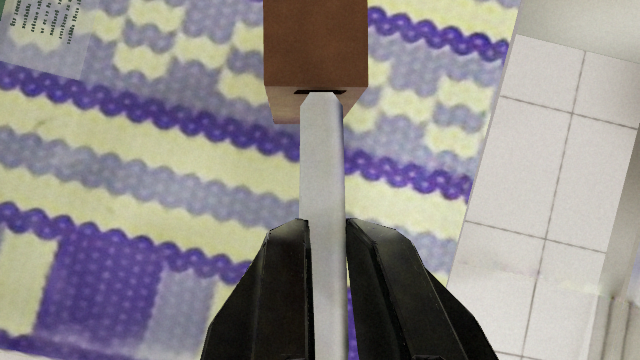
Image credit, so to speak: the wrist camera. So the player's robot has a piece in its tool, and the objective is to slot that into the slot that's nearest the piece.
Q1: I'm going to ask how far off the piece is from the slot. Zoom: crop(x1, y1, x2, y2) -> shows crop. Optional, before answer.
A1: crop(210, 50, 430, 270)
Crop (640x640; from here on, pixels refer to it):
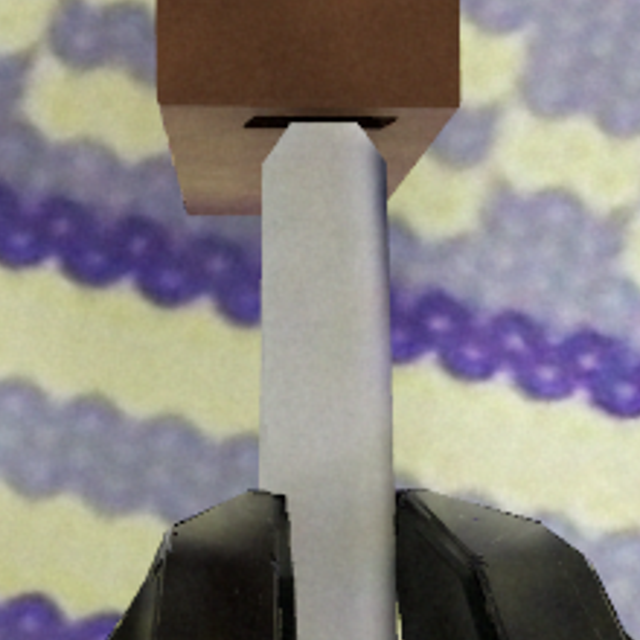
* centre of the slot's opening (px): [319, 122]
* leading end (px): [324, 124]
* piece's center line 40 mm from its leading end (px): [326, 580]
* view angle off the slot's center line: 76°
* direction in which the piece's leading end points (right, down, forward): [-0.01, -1.00, 0.02]
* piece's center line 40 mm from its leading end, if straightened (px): [328, 580]
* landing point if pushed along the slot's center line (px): [324, 122]

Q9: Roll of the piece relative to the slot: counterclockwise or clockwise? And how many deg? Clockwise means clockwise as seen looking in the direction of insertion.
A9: counterclockwise, 6°

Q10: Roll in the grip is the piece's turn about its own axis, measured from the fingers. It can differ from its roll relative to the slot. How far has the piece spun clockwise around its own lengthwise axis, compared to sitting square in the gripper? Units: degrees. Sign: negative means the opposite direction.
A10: -6

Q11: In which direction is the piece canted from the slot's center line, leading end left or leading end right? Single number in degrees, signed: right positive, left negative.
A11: 0
